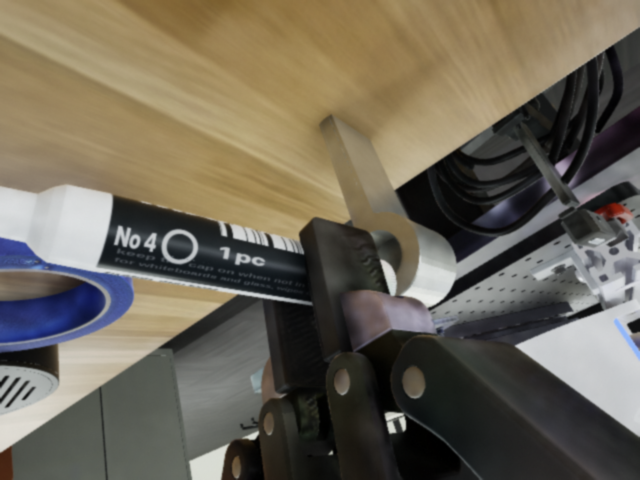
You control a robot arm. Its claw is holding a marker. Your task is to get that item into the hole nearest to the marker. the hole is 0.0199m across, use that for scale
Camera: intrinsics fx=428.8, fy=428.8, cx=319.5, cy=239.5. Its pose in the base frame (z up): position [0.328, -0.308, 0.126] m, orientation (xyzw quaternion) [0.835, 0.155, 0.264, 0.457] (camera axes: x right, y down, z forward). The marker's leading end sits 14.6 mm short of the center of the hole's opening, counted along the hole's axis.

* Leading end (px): (376, 287)
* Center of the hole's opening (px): (377, 256)
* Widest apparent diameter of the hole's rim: 55 px
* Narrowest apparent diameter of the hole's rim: 46 px
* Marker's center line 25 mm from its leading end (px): (312, 274)
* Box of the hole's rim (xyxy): [354, 230, 401, 284]
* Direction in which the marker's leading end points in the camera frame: [0.80, 0.21, 0.56]
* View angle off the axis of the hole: 33°
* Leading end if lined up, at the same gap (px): (354, 250)
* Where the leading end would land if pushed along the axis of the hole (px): (398, 291)
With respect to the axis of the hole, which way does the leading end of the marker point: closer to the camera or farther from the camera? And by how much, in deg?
16° closer
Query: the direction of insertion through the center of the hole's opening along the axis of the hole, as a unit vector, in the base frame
[0.95, -0.30, 0.00]
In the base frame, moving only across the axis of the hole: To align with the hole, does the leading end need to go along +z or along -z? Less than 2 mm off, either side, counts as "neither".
-z
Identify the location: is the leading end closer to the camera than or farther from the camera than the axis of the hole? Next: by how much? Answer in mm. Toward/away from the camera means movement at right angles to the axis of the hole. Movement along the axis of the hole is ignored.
11.5 mm closer
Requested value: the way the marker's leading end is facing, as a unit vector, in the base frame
[0.98, -0.09, 0.17]
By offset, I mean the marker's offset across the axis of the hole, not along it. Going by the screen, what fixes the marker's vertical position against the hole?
Bring it higher
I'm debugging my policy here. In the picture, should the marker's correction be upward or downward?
Upward
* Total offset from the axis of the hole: 15.4 mm
